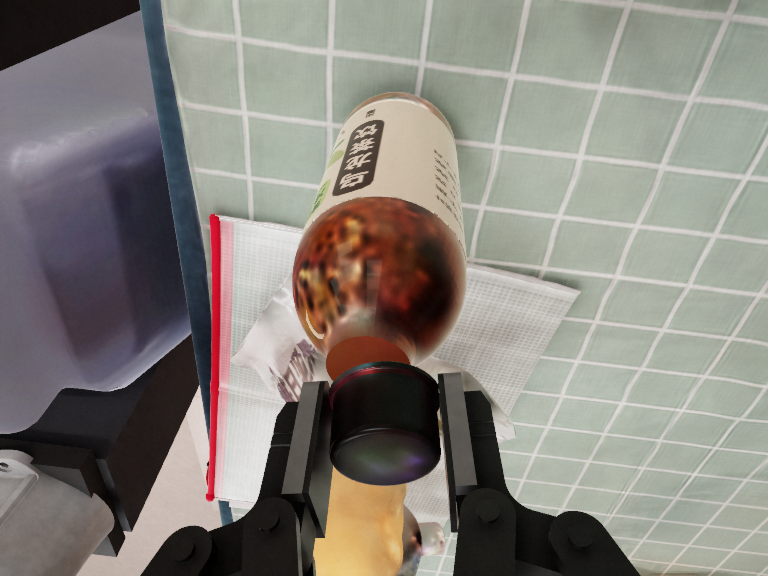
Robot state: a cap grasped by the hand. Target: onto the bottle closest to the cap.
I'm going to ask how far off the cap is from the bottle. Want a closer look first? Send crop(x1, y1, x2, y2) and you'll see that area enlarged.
crop(260, 300, 490, 530)
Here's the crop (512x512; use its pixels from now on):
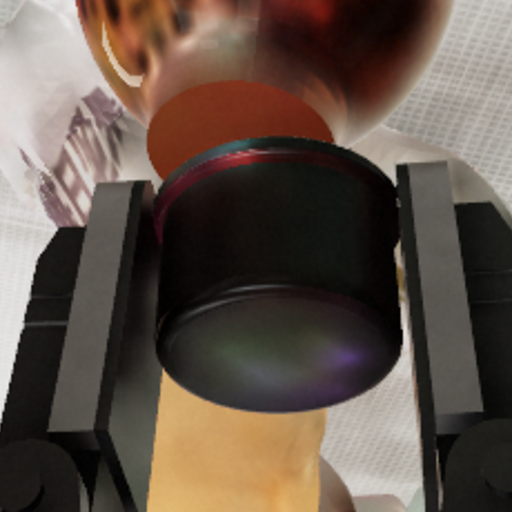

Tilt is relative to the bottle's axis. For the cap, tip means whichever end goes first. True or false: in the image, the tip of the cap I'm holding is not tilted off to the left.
False

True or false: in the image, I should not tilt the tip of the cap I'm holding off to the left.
True

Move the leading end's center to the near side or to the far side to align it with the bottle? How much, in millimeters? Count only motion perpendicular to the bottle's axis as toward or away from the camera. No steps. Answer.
4 mm to the near side

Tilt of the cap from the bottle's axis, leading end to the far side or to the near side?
Near side

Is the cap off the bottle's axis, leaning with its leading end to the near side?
Yes

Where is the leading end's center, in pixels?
(277, 215)

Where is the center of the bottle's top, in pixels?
(240, 151)

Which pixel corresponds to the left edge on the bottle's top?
(144, 140)

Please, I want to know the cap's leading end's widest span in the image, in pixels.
250

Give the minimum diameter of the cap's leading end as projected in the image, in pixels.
151

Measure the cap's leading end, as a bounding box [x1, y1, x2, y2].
[151, 134, 401, 286]

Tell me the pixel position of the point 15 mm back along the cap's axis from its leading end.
(278, 314)

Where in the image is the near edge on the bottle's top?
(247, 80)

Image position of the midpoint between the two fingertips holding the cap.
(278, 251)

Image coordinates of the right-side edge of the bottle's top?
(336, 161)

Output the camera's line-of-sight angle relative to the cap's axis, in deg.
54

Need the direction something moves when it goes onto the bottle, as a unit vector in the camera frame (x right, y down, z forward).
[0.07, -0.60, 0.79]

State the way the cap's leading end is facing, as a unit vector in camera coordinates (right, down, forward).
[-0.01, -0.67, 0.74]

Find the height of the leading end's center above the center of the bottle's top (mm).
8

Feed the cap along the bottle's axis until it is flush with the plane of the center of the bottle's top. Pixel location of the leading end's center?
(281, 174)

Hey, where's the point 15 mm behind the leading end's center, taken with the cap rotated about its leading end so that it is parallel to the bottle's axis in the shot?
(269, 308)
